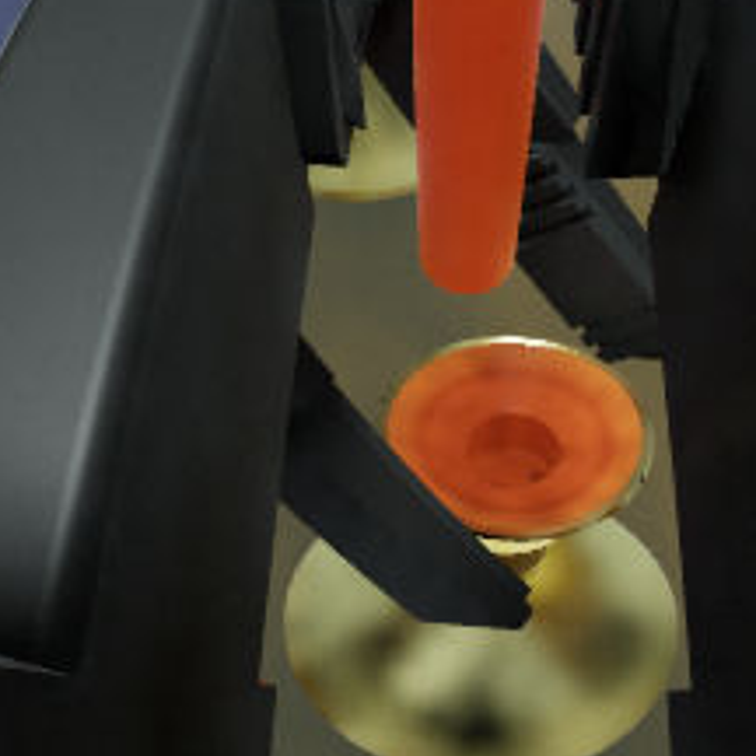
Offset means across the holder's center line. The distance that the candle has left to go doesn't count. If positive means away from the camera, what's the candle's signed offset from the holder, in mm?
+12.0 mm
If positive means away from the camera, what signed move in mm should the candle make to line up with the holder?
-12.0 mm
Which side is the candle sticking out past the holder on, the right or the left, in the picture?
left
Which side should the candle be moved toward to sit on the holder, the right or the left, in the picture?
right
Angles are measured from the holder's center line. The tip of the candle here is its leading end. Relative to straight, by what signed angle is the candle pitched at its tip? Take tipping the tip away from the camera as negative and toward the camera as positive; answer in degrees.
-18°
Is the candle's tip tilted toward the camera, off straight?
No.
